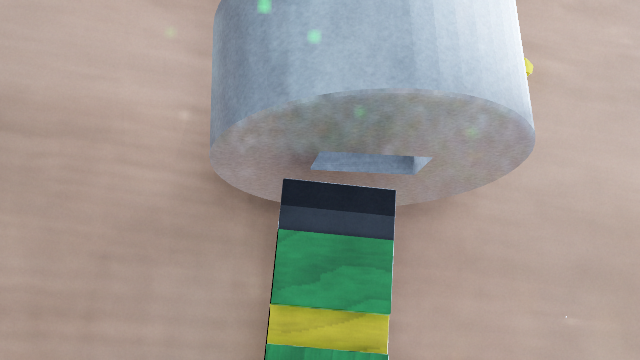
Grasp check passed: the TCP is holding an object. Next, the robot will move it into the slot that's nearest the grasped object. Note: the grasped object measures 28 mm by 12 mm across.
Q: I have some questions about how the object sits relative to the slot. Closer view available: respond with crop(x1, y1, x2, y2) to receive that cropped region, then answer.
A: crop(200, 50, 510, 360)
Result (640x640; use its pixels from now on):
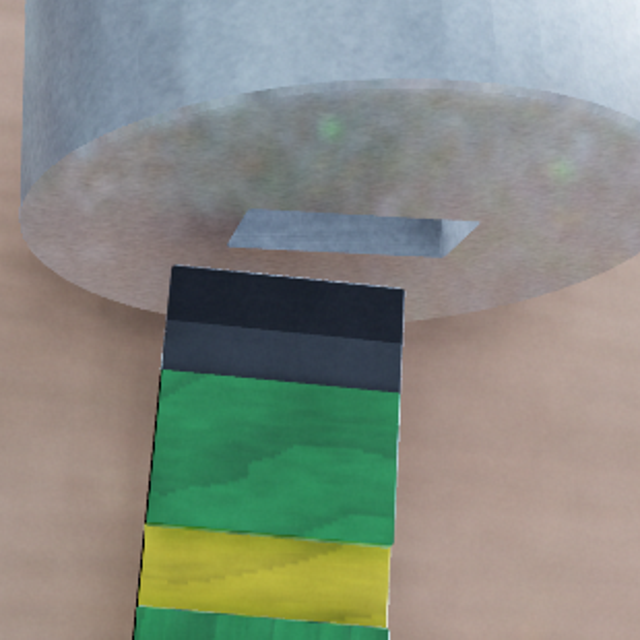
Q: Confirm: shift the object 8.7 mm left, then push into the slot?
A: Not yet. That move goes the wrong way. Swing the object's rear end 6.2° right, pivoting on its leading end. Twist it 7.9° clockwise, as seen from its rear end. Move the object 8.7 mm right. Then guide it straight in.
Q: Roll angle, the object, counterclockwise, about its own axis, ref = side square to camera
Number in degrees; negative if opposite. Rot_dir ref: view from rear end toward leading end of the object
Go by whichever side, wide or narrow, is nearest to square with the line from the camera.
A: -4.9
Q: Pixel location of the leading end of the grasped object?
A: [283, 291]
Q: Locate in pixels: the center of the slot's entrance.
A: [351, 234]
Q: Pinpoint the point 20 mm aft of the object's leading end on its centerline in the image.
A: [271, 451]
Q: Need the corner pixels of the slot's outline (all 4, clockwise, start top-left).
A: [248, 208], [481, 221], [443, 257], [225, 246]
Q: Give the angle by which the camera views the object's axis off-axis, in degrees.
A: 71.4
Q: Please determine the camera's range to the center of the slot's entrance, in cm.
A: 16.7 cm
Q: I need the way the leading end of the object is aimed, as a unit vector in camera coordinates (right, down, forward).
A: [0.08, -0.94, 0.33]
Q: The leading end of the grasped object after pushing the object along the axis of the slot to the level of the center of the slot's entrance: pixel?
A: [281, 236]
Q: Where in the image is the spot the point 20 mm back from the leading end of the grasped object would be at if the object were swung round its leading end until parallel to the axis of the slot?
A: [290, 452]
